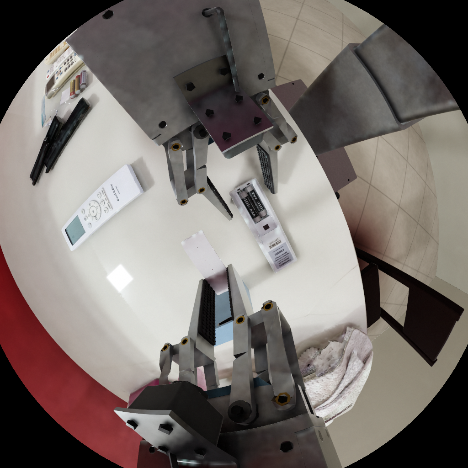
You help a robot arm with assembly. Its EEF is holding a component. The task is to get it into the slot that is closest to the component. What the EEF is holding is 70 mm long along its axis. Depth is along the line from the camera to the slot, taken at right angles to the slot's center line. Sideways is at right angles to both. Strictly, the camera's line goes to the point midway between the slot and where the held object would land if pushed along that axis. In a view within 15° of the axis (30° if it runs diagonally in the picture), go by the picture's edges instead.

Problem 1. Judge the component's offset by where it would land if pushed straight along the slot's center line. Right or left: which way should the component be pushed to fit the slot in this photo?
It should be pushed to the left.
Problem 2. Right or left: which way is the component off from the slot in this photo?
It's off to the right.
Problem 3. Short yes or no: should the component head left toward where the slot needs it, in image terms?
Yes
